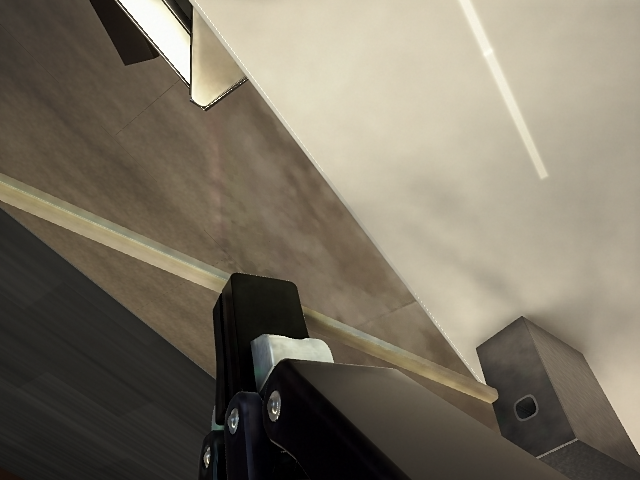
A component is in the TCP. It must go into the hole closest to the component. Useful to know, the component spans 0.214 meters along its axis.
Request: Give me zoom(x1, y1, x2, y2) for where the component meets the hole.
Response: zoom(420, 330, 560, 470)
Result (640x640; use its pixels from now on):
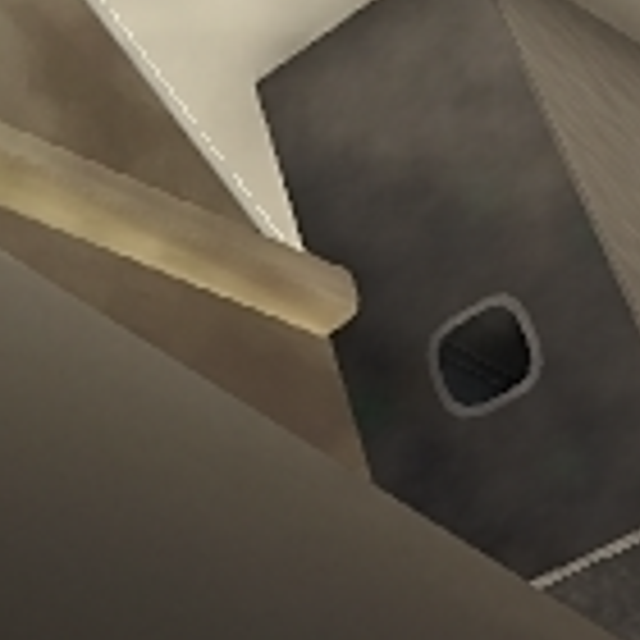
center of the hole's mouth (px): [483, 356]
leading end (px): [331, 301]
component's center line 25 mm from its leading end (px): [75, 192]
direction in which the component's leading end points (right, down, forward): [0.88, 0.42, 0.23]
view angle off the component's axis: 49 degrees
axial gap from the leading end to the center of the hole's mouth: 16 mm
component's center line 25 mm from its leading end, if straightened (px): [94, 173]
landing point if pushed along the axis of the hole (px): [476, 380]
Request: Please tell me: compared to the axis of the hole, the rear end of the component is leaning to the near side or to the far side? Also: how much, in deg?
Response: far side, 3 degrees
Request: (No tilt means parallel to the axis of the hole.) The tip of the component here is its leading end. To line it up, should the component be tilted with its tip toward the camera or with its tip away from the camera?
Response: Tilt it 3° with its tip away from the camera.
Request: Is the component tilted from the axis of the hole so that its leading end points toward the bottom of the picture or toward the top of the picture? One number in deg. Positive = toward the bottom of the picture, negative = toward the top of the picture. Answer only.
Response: -4
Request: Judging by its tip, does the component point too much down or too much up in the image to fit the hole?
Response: up
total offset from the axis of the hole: 2 mm
